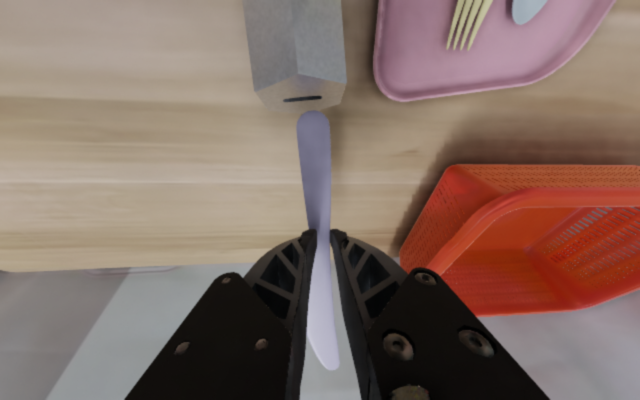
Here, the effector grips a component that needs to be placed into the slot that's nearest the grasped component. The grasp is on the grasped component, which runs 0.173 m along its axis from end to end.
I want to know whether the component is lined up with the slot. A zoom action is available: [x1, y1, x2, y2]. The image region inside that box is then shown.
[250, 50, 410, 210]
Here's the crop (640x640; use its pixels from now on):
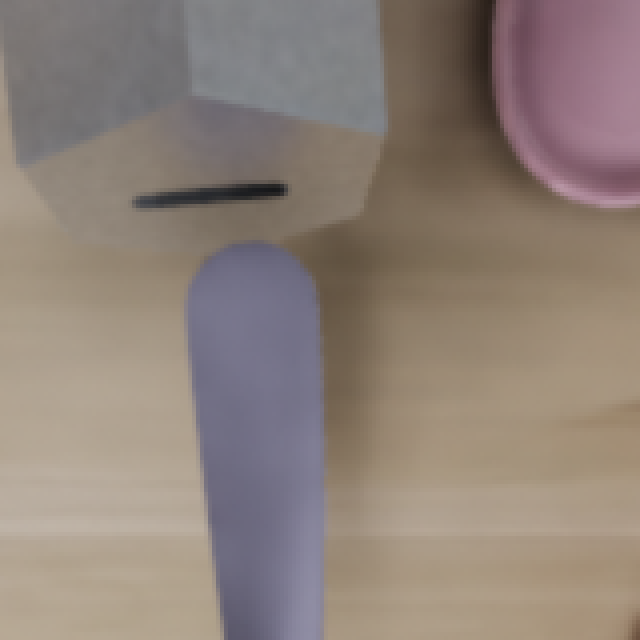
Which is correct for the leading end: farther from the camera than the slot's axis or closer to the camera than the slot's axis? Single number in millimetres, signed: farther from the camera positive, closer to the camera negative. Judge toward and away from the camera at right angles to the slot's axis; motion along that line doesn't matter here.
2
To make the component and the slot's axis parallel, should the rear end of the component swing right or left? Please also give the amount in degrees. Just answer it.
3.5 deg right
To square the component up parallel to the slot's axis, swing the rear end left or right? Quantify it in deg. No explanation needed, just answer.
3.5 deg right
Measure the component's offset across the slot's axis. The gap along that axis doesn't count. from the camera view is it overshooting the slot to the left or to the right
to the right
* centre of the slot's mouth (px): (210, 195)
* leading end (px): (251, 243)
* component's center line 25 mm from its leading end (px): (257, 419)
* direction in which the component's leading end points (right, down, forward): [-0.03, -0.99, -0.14]
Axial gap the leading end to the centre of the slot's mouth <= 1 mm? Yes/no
no
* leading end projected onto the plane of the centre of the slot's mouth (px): (246, 197)
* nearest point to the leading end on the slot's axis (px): (215, 241)
